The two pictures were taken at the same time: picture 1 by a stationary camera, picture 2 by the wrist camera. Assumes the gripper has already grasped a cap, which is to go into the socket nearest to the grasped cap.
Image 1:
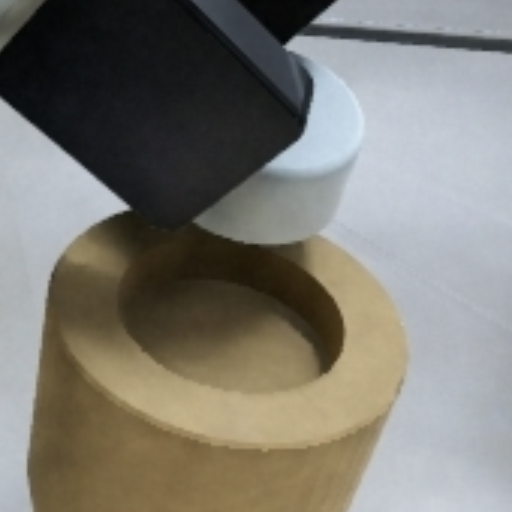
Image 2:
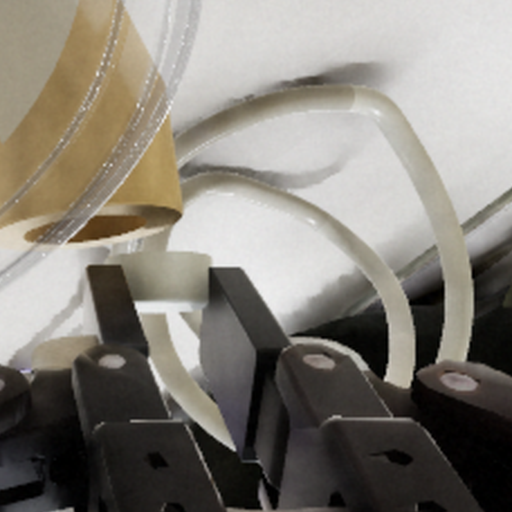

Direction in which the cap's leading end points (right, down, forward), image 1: [-0.16, 0.53, 0.83]
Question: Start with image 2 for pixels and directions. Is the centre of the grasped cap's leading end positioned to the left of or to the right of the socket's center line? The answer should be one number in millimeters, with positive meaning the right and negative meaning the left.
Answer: 14
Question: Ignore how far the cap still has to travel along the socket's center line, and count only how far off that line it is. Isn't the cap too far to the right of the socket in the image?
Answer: Yes
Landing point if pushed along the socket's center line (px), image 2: (153, 221)
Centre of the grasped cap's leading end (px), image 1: (249, 176)
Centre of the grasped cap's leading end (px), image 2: (158, 259)
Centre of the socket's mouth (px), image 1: (231, 311)
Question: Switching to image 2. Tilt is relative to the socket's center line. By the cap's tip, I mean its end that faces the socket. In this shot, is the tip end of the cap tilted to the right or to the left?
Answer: It's tilted to the right.
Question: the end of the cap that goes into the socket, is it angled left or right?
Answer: right
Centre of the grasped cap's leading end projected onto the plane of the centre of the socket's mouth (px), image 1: (234, 234)
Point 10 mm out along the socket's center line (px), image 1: (251, 238)
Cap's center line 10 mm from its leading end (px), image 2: (159, 307)
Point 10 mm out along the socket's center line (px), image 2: (90, 277)
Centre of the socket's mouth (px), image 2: (84, 230)
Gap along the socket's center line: 8 mm
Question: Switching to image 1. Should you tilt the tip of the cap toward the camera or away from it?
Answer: toward
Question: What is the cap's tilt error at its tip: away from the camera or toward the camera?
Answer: The tip is off by 7° away from the camera.
